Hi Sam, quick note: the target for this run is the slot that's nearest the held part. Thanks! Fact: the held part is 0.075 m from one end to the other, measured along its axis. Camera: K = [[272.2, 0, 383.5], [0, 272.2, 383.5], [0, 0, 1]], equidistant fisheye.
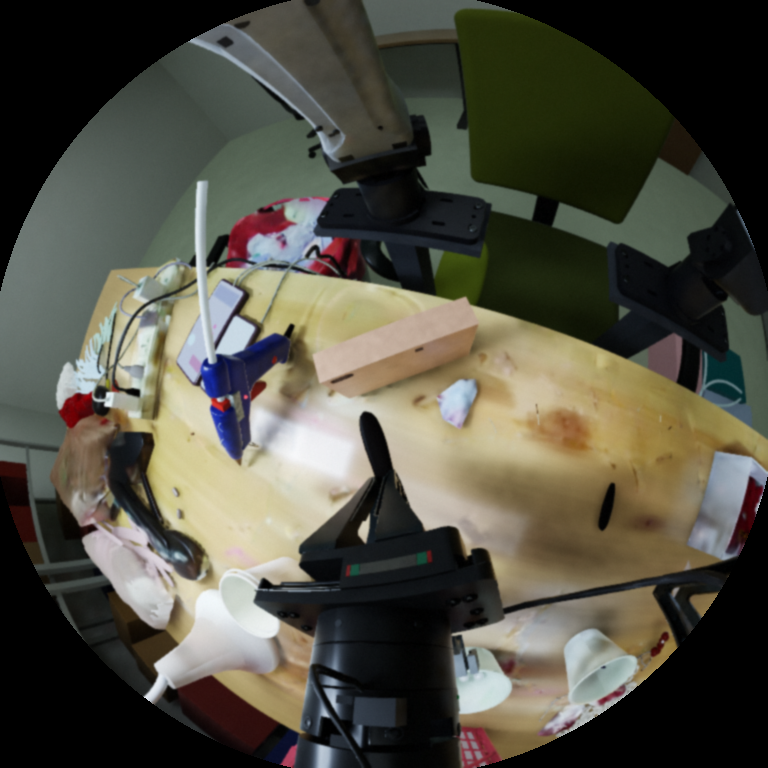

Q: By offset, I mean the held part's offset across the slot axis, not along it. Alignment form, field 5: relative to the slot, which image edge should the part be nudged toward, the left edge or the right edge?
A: Left edge
